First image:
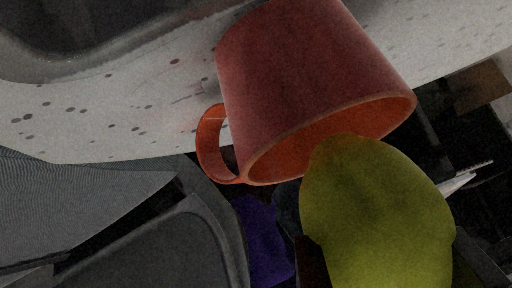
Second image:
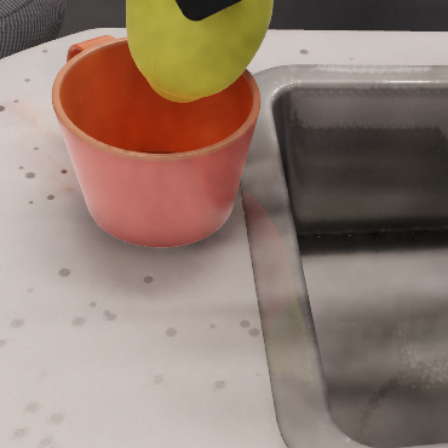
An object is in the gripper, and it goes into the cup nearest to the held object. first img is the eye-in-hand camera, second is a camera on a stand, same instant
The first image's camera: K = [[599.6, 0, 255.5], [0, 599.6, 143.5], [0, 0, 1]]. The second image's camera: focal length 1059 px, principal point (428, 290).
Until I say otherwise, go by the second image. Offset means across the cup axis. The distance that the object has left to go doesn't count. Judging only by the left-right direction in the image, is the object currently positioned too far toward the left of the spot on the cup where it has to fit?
No
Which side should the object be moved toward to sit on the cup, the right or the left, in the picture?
left
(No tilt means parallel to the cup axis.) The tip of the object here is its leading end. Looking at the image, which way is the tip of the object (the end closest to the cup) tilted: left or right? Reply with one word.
left
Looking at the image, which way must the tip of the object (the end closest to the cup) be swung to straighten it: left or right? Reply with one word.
right
